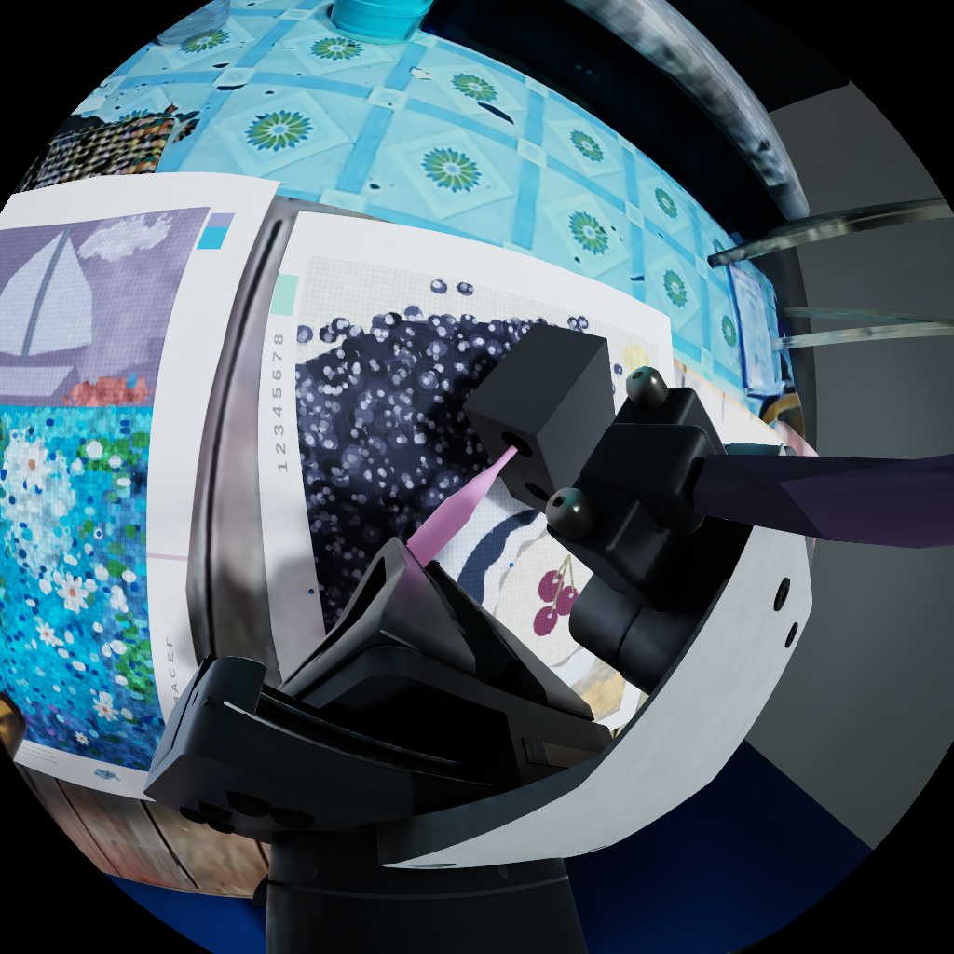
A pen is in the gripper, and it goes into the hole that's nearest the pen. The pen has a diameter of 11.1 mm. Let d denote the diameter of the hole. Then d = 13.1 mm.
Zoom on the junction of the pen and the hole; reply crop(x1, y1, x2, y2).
crop(420, 420, 550, 550)
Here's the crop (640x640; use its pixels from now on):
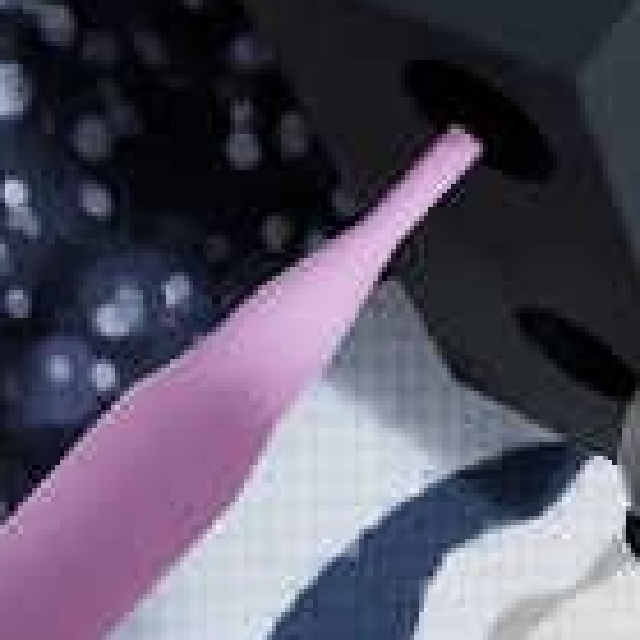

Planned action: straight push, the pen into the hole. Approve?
No. Swing the pen's tail end 6° to the right and 19° nearer to the camera, pivoting on its leading end. Then slide it straight in.

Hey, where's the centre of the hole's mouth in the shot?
[478, 121]

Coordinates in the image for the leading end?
[469, 135]

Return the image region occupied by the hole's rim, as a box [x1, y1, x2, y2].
[402, 57, 556, 182]

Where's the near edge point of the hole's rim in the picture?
[500, 91]

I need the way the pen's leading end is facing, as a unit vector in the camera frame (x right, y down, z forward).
[0.68, -0.73, -0.09]

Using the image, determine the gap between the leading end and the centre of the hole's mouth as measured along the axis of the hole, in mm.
1.3 mm

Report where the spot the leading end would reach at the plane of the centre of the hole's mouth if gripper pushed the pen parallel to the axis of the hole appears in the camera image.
[479, 122]

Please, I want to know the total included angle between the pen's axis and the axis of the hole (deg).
20°
